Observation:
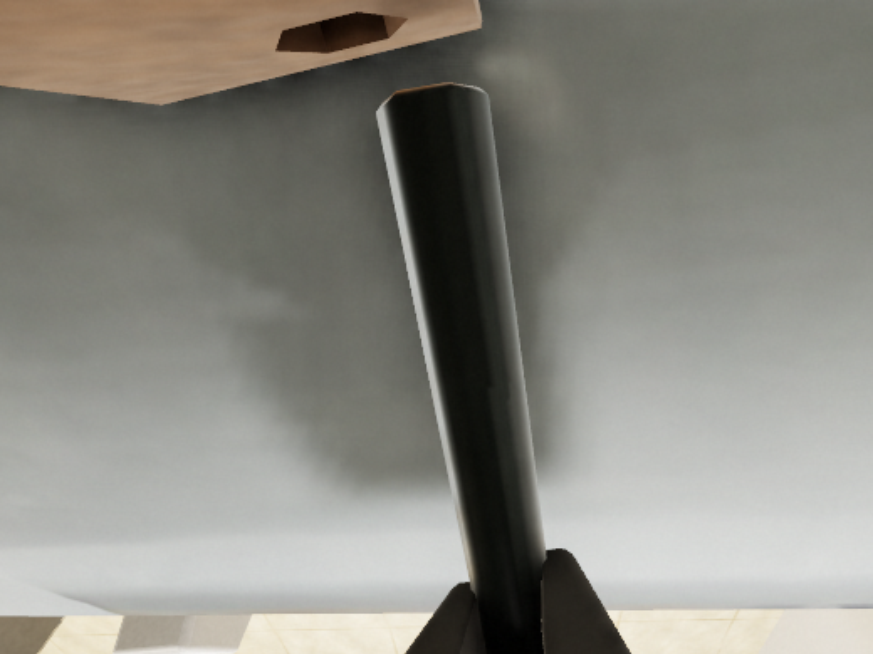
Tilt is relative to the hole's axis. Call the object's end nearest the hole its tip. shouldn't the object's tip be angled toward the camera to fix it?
yes
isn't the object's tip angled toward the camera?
no
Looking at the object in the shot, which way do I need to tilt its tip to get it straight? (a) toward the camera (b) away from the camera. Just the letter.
a
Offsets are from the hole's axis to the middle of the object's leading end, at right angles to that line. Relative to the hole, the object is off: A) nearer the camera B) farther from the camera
A
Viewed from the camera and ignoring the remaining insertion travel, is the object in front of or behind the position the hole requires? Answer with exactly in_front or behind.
in_front
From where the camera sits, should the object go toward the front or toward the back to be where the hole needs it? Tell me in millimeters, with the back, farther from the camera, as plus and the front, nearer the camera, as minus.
+4.2 mm
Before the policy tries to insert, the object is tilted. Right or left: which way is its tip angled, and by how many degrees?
Right, 4 degrees
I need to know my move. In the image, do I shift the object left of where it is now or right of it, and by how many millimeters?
Left of it, 5.7 mm
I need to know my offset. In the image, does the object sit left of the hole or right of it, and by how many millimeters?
Right of it, 5.7 mm
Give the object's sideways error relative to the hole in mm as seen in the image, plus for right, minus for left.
+5.7 mm
